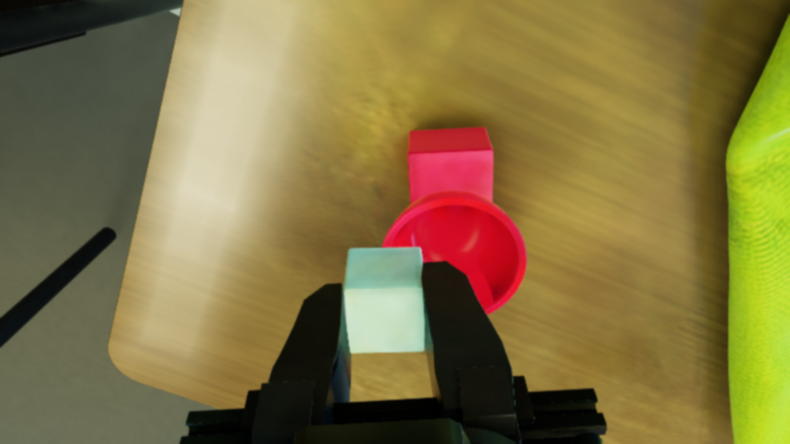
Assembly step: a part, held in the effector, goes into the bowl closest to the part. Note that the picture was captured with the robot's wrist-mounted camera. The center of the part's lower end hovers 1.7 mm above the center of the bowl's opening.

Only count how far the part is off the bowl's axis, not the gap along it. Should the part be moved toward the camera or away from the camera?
toward the camera
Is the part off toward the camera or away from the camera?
away from the camera
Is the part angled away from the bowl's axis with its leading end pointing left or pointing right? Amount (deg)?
Left, 3°
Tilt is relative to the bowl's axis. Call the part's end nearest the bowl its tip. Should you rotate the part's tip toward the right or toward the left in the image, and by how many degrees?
Toward the right, 3°
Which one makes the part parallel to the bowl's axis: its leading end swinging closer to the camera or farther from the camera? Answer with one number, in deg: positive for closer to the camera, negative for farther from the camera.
-1
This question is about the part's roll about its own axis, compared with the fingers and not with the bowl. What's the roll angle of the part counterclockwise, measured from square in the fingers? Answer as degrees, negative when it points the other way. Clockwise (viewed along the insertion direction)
-3
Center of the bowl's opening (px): (453, 264)
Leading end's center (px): (385, 277)
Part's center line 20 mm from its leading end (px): (385, 315)
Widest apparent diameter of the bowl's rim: 132 px
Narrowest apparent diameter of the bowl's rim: 111 px
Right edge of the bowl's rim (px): (519, 265)
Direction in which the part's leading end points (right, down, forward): [-0.01, -0.46, 0.89]
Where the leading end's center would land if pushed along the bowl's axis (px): (385, 274)
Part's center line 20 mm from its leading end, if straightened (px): (381, 314)
